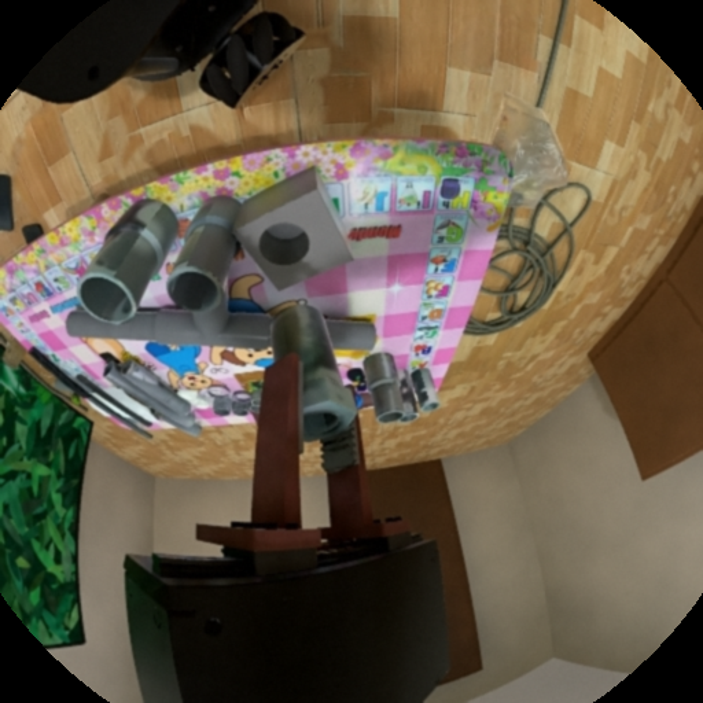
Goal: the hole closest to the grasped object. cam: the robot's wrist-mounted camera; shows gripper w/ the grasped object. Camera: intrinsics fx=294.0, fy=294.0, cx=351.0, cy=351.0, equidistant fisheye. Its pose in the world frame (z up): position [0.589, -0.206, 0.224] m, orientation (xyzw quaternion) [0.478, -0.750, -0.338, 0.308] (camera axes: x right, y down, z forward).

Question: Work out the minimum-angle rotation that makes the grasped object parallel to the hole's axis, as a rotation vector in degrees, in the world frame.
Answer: [-8, -2, 0]
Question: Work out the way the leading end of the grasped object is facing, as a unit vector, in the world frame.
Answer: [-0.04, 0.14, -0.99]
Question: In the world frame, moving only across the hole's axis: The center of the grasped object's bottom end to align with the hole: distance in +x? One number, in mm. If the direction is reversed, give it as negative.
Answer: 19.3
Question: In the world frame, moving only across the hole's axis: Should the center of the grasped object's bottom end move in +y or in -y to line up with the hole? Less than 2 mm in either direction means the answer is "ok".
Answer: ok
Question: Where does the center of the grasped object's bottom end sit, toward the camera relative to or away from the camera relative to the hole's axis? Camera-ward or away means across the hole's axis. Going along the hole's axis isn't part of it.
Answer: away
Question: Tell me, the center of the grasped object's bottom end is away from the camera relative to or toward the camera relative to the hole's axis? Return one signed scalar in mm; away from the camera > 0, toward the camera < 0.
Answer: 17.0
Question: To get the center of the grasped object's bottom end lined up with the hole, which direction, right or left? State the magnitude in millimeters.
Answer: 9.1 mm left
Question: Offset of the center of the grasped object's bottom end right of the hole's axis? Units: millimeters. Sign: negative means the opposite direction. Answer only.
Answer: 9.1
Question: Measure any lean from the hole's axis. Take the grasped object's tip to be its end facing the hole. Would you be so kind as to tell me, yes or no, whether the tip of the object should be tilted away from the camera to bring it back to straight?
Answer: No
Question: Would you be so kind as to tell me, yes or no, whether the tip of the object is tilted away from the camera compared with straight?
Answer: Yes
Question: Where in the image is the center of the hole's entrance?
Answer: (284, 245)
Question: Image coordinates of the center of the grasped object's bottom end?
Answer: (297, 326)
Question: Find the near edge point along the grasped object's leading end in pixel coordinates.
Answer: (297, 304)
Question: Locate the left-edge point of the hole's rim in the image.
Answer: (258, 245)
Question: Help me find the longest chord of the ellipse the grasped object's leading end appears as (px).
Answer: 55
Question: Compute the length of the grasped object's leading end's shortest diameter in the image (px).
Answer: 40
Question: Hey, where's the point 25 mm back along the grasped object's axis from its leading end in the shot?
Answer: (303, 358)
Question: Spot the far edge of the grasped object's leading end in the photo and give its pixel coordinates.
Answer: (297, 345)
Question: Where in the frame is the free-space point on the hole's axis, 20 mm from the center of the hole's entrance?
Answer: (283, 262)
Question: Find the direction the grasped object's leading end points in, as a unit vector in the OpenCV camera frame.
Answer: [-0.25, -0.73, 0.64]
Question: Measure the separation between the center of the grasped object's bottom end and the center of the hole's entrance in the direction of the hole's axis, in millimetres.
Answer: 59.3
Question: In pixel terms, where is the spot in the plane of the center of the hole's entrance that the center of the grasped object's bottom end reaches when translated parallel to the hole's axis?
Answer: (296, 264)
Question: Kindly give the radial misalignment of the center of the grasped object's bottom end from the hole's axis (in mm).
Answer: 19.3
